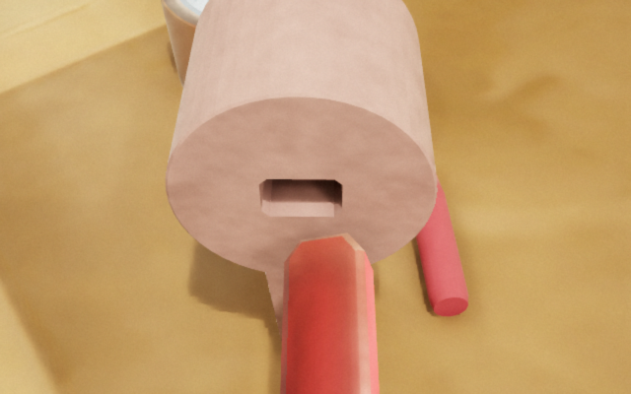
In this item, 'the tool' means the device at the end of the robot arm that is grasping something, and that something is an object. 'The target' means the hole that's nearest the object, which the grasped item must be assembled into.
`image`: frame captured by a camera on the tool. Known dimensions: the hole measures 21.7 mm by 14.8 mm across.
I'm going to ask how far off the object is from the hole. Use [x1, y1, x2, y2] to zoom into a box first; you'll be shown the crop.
[130, 54, 470, 394]
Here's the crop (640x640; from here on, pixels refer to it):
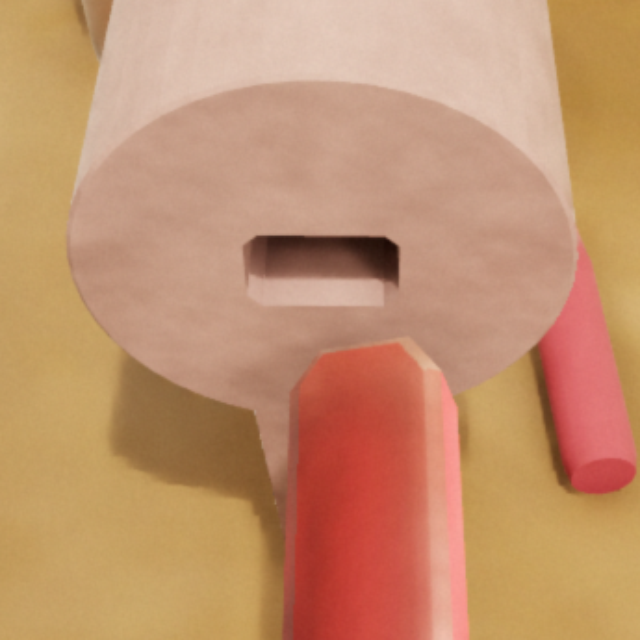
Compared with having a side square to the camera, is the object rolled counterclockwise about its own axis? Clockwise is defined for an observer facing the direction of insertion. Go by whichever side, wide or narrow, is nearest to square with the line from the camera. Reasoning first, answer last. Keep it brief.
Across its leading end, its midline runs from (324, 369) to (425, 354)
Square to the camera, that would run from (321, 361) to (426, 362)
So it's rolled about 15° counterclockwise
So: Yes
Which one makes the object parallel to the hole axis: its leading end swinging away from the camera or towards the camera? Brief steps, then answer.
Leading end at (374, 362)
30 mm back along its center line: (374, 565)
If it were straight, that would be at (373, 554)
The difference has a component of 12.1 px away from the camera
At about 4.12 px/mm, that's 12.1 / 4.12 = 2.9 mm
Its rear end leans asin(2.9 / 30) = 6° that way, so its leading end points towards the camera
So: Away
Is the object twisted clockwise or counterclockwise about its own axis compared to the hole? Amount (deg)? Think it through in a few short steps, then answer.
Across its leading end, its midline runs from (324, 369) to (425, 354)
Matched to the hole, that would run from (321, 361) to (426, 362)
So it's rolled about 15° counterclockwise
So: Counterclockwise, 15°
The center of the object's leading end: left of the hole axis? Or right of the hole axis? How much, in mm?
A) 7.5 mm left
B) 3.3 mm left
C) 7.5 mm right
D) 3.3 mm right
C
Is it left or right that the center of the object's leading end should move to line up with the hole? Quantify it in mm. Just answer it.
Left, 7.5 mm
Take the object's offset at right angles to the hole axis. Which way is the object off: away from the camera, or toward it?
away
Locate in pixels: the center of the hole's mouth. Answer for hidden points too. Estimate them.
(321, 271)
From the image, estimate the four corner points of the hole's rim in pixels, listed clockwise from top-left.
(241, 235), (400, 236), (398, 306), (247, 305)
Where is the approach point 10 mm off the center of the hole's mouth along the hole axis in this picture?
(319, 326)
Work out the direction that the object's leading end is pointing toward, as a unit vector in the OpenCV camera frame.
[0.01, -0.81, 0.59]
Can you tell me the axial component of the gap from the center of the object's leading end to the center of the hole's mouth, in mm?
12.0 mm
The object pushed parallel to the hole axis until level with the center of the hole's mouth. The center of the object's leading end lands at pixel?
(374, 295)
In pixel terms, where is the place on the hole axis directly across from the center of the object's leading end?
(319, 338)
